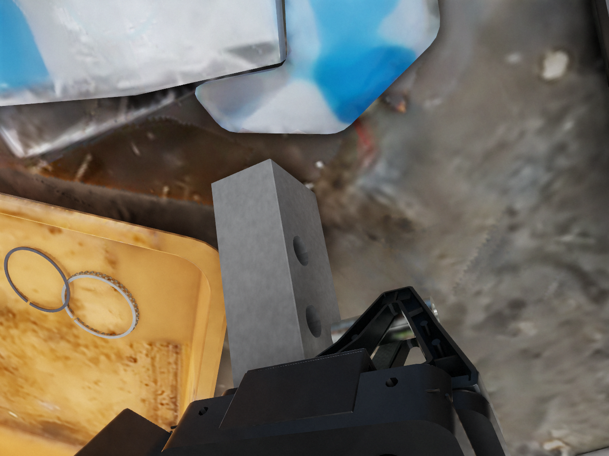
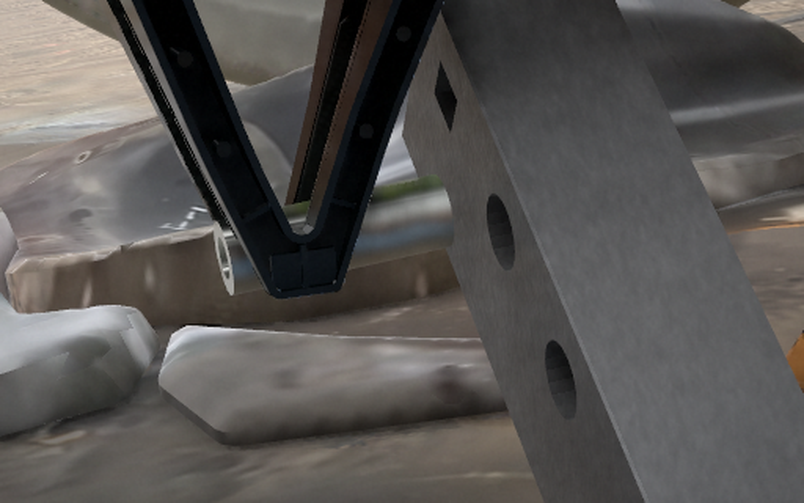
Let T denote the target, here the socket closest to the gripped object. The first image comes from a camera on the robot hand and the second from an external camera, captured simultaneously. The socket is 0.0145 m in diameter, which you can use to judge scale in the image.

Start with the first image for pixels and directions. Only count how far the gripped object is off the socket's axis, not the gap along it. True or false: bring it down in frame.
False

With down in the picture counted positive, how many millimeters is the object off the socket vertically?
10 mm

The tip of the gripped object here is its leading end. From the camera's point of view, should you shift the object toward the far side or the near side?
The near side
